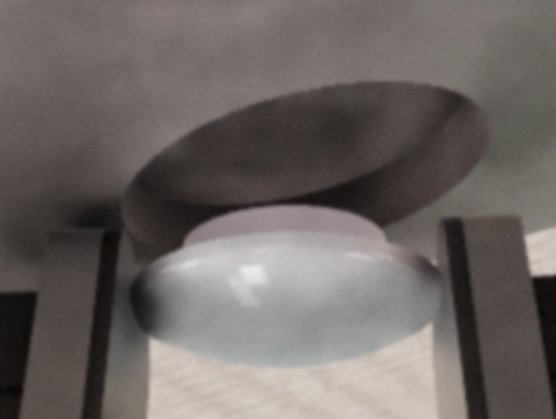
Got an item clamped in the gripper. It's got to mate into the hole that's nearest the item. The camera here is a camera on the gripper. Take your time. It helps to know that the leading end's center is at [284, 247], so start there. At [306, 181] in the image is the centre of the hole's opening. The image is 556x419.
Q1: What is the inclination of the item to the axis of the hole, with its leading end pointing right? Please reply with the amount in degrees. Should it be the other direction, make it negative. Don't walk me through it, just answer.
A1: +11

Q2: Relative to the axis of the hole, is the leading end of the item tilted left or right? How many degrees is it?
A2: 11° right

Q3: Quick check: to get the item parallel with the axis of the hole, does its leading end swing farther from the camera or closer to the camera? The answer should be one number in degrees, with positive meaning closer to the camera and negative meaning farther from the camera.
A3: +2

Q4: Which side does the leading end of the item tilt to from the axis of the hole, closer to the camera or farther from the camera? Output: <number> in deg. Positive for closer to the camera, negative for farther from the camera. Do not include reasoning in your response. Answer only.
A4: -2

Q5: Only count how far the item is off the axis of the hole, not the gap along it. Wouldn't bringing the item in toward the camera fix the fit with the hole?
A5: Yes

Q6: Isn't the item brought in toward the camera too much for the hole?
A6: No
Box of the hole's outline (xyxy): [122, 81, 489, 260]
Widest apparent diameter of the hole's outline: 379 px
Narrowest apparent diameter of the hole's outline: 157 px
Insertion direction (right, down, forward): [-0.20, -0.92, 0.35]
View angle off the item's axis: 67°
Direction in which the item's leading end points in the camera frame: [-0.01, -0.93, 0.36]
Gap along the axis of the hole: 4.7 mm
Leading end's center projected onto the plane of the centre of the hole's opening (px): [273, 203]
